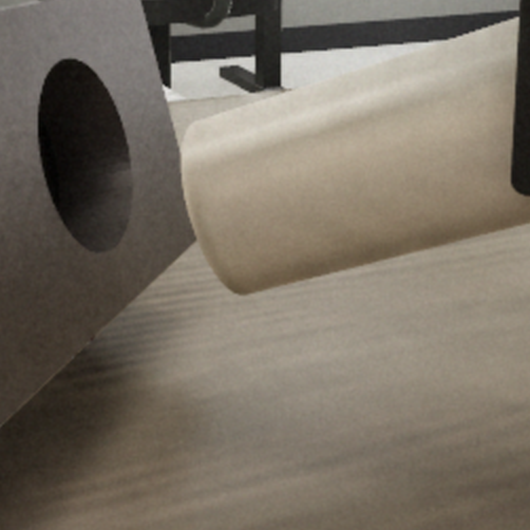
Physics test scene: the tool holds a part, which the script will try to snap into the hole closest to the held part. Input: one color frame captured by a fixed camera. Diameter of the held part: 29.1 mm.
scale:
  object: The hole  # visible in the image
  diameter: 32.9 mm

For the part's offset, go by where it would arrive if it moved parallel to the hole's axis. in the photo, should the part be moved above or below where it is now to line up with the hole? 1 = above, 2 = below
1
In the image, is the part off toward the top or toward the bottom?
Bottom
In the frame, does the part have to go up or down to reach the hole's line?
It has to go up in the frame.
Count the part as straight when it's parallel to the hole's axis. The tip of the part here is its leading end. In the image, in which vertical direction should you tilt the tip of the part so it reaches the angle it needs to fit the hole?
Up
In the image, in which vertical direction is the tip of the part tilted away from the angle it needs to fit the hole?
Down
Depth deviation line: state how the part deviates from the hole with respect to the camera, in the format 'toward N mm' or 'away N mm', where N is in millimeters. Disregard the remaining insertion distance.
away 5 mm
